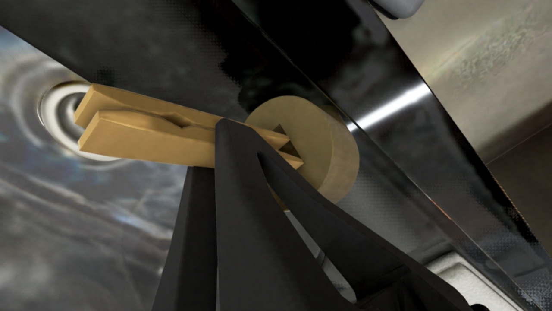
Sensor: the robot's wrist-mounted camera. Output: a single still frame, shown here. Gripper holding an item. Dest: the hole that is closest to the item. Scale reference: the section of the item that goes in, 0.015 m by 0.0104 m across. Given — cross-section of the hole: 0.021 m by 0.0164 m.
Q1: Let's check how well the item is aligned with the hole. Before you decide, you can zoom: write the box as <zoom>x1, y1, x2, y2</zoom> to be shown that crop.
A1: <zoom>250, 60, 390, 200</zoom>
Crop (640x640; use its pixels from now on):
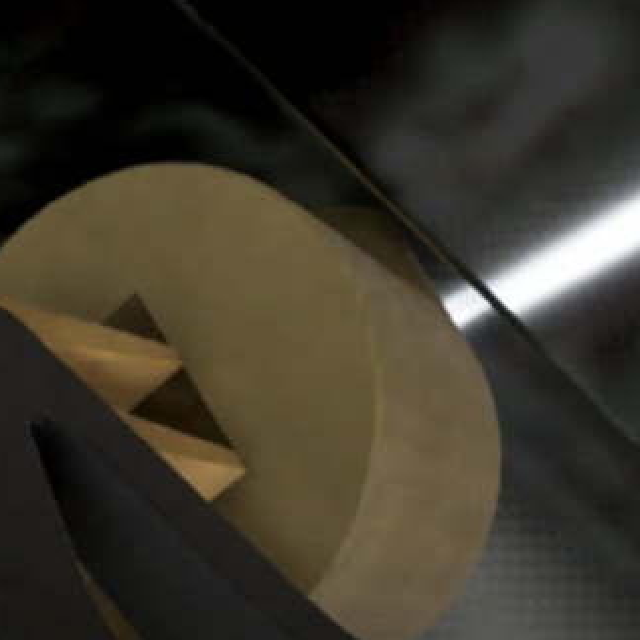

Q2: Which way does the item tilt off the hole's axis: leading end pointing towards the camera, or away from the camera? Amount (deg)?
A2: 1.6° towards

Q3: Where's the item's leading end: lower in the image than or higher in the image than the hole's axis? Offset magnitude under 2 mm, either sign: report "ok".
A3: ok

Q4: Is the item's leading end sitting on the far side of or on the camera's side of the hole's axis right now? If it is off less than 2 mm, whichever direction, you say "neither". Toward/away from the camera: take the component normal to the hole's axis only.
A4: camera's side

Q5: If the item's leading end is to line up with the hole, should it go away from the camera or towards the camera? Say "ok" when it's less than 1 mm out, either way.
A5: away

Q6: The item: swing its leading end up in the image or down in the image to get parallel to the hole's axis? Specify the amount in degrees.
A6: 2.1° down
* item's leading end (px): (169,439)
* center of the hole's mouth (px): (125,421)
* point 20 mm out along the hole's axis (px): (3,387)
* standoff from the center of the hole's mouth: 1.3 mm
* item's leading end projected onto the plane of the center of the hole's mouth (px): (176,441)
